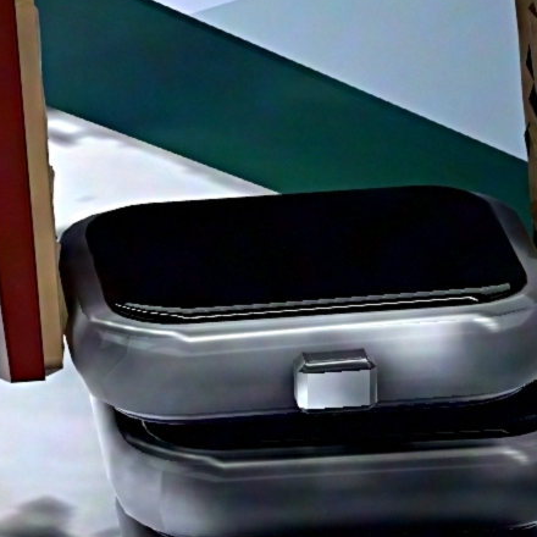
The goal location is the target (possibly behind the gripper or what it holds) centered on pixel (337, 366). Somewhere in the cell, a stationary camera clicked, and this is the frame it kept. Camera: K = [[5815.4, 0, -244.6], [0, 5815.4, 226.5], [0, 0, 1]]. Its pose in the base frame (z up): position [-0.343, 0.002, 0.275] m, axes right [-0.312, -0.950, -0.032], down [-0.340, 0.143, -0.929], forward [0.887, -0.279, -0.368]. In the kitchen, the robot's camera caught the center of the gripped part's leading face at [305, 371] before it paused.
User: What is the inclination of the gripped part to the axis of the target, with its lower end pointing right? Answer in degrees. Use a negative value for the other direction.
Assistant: 1
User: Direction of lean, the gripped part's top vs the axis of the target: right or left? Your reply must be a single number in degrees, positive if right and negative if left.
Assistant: -1
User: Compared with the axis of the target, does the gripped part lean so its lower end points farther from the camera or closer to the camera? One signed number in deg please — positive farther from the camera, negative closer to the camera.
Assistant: -2
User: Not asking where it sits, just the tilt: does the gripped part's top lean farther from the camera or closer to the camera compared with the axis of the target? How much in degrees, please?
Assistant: farther, 2°
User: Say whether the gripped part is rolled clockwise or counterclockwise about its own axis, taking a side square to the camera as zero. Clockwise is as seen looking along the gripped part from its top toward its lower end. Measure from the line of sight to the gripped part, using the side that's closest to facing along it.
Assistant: counterclockwise
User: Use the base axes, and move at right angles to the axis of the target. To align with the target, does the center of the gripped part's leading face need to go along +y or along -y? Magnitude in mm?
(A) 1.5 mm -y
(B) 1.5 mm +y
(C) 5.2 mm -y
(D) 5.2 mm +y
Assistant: C
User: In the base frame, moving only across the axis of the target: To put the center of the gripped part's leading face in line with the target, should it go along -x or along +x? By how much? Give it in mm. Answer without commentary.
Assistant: +x, 3.7 mm
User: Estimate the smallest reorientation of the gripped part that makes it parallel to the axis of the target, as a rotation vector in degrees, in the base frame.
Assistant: [0, -3, 0]
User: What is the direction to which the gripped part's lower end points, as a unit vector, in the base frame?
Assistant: [-0.05, -0.01, -1.00]
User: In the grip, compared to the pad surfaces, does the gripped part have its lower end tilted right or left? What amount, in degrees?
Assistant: left, 1°
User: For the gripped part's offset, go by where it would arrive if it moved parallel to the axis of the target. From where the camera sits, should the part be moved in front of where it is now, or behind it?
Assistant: behind
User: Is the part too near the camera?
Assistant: Yes
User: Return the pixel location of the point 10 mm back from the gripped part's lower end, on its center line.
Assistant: [303, 282]
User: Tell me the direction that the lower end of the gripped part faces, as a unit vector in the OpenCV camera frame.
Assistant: [0.05, 0.94, 0.33]
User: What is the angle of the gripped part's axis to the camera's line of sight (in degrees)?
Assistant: 69°
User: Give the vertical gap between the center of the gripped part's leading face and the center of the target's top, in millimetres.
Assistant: 1.8 mm
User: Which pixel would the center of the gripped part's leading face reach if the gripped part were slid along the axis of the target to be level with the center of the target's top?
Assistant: [305, 386]
